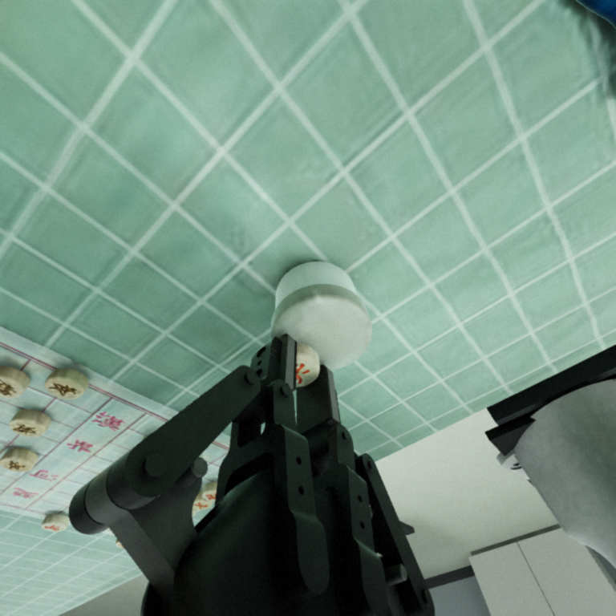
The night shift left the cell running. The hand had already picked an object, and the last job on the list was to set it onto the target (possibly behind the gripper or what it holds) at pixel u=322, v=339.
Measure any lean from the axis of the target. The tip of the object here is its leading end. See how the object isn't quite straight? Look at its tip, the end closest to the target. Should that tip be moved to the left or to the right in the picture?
Left
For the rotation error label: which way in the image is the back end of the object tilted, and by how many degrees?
Left, 3°
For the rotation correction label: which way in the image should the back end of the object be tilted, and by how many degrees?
Right, 3°
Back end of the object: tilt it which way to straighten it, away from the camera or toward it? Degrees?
Away from the camera, 4°
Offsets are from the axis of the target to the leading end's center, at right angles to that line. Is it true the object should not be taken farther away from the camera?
Yes
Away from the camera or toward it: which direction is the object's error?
Away from the camera.
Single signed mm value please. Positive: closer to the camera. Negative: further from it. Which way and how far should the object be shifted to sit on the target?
11.3
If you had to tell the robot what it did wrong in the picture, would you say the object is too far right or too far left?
I'd say it's too far left.
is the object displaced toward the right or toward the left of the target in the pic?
toward the left
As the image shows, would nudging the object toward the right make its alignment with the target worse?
No
